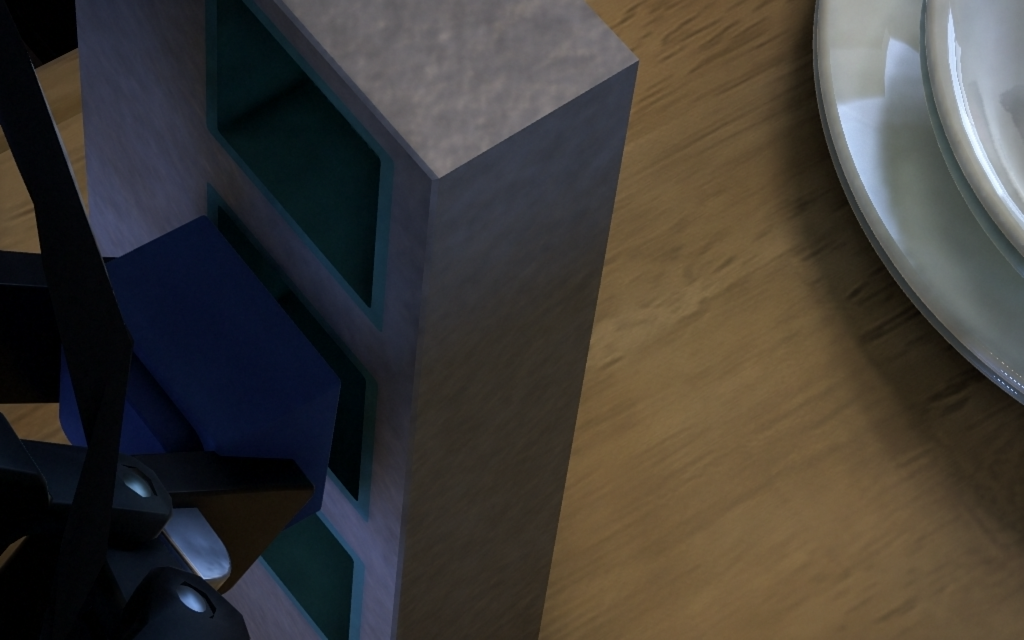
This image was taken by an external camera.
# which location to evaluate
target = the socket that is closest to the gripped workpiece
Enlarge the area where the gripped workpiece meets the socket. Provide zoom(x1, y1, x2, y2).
zoom(100, 150, 590, 640)
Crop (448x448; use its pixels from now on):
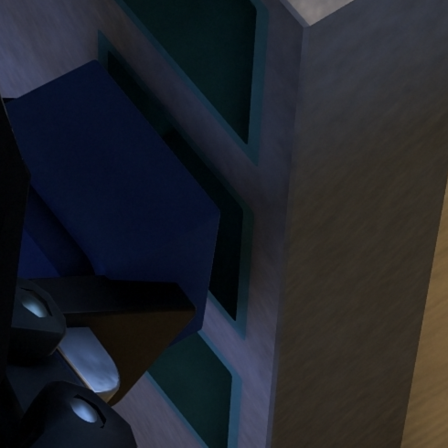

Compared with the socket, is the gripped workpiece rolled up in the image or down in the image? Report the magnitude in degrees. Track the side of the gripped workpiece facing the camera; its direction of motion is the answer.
1 degree up

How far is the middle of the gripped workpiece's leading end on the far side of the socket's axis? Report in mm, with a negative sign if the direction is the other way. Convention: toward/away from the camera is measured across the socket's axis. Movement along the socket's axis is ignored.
-1.4

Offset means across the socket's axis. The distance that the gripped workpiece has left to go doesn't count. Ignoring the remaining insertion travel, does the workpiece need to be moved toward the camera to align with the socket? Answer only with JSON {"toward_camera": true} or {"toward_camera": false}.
{"toward_camera": false}

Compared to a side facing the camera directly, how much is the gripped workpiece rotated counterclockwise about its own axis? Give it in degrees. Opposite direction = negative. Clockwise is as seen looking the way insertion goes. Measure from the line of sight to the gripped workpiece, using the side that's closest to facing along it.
28

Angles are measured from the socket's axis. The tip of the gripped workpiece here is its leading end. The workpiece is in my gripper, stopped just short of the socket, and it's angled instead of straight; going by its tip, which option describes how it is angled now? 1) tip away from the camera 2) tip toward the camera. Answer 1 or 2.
1

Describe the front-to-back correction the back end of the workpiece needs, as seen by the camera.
Leaning away from the camera

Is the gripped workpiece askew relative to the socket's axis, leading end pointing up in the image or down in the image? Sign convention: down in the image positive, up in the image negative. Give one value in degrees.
3

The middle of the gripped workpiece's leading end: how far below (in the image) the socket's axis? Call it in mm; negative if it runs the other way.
-0.8

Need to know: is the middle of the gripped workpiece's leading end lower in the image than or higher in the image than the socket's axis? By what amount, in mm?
0.8 mm higher
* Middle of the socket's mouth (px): (172, 188)
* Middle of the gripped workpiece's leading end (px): (150, 195)
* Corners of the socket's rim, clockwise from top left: (107, 48), (243, 209), (235, 322), (108, 168)
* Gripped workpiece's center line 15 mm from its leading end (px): (64, 240)
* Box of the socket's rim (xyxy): [107, 48, 243, 322]
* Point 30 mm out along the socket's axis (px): (1, 291)
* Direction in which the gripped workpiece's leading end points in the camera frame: [0.79, -0.43, 0.43]
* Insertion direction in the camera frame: [0.79, -0.49, 0.37]
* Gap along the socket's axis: 3.9 mm
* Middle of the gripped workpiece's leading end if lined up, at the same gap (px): (151, 201)
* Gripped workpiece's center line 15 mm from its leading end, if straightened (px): (65, 246)
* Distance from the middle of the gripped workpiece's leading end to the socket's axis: 1.6 mm
